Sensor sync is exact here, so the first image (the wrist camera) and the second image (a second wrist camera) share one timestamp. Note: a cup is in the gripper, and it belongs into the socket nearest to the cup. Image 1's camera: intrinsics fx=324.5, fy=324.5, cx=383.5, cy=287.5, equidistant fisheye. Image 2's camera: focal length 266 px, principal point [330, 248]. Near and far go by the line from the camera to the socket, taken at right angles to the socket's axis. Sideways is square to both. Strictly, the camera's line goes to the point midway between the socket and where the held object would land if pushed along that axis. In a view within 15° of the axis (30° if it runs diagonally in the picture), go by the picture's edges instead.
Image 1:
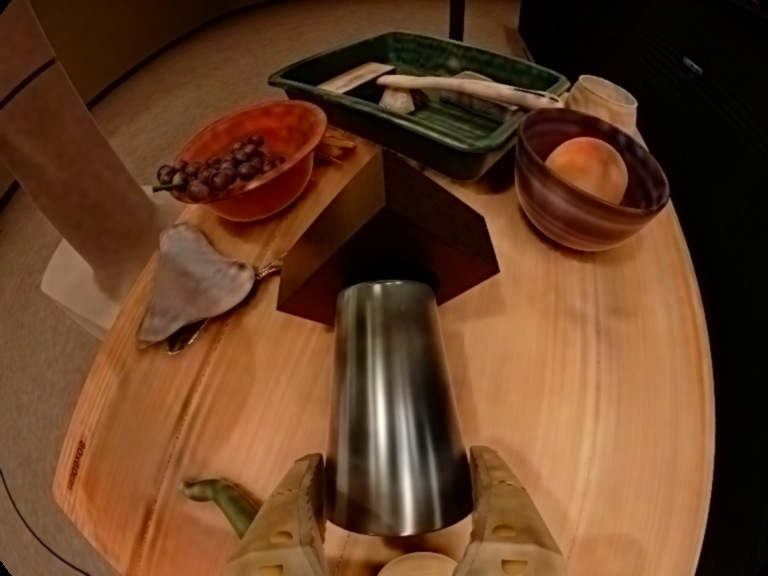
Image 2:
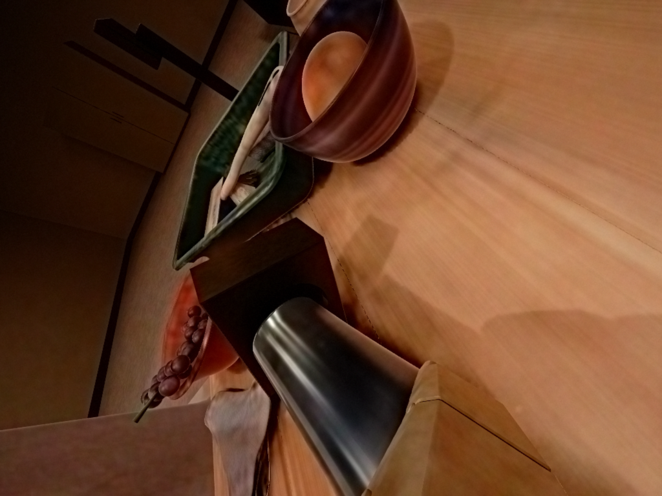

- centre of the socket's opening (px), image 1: [390, 289]
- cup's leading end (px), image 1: [385, 292]
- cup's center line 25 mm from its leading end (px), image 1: [388, 342]
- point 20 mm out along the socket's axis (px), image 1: [392, 323]
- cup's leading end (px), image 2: [284, 326]
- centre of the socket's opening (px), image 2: [294, 318]
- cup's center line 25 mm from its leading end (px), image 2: [310, 353]
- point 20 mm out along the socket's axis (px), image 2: [308, 337]
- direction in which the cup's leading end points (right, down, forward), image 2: [-0.69, -0.47, 0.55]
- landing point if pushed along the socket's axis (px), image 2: [280, 319]
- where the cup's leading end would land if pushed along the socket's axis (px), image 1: [384, 280]
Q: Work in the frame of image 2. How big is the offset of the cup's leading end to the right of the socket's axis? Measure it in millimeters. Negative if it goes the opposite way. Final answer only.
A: -8.1
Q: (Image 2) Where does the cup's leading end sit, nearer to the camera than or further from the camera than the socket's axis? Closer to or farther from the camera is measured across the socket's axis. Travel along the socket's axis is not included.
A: nearer
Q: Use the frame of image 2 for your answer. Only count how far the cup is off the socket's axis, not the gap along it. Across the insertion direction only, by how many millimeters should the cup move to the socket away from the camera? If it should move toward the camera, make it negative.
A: +6.4 mm
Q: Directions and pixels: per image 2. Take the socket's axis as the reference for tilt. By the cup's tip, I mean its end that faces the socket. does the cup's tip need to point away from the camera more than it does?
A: yes
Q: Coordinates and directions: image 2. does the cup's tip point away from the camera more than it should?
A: no
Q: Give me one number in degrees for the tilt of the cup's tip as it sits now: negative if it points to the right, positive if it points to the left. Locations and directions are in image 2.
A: +9°
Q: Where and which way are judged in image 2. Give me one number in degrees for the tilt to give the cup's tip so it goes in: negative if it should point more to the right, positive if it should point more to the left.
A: -9°
